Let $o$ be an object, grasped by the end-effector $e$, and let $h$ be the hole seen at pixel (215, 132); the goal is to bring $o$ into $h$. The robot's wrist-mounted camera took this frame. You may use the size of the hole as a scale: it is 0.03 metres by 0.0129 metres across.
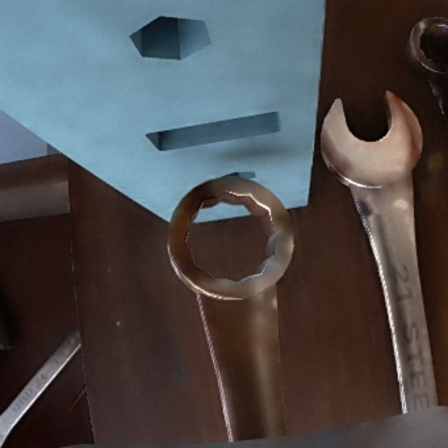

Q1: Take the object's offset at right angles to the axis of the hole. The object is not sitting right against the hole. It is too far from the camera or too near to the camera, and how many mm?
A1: Too far from the camera, by 14.7 mm.
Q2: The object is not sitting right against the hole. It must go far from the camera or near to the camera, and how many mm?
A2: Near to the camera, by 14.7 mm.
